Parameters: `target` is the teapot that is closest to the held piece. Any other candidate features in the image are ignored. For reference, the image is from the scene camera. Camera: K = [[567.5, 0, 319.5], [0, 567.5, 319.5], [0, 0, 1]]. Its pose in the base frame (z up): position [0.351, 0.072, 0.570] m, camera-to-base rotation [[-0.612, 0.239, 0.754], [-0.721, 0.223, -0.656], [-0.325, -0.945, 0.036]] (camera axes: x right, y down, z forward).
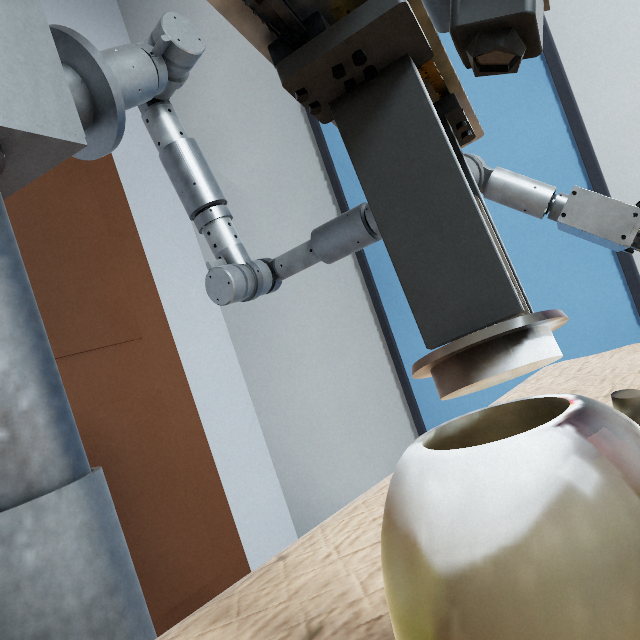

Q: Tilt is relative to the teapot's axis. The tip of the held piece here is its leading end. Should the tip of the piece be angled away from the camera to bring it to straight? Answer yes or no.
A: yes
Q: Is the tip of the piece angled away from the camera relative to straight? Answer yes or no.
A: no
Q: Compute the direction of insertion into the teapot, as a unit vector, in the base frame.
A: [0.00, 0.00, -1.00]
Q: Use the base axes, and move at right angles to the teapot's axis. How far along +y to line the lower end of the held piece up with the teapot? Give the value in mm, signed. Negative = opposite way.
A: 11
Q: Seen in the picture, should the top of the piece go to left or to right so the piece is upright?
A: right
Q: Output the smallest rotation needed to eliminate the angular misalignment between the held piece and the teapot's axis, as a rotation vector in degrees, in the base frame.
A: [-9, -10, 0]
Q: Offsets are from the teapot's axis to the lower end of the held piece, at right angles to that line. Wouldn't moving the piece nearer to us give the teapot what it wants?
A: Yes
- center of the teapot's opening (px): (493, 422)
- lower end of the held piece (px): (500, 378)
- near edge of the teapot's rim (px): (498, 440)
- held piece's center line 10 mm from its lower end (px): (486, 345)
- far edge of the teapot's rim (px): (489, 407)
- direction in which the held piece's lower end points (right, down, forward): [0.31, 0.91, -0.27]
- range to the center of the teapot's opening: 16.1 cm
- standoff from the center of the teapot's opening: 9 mm
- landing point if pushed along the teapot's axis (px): (511, 409)
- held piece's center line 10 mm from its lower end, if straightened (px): (488, 345)
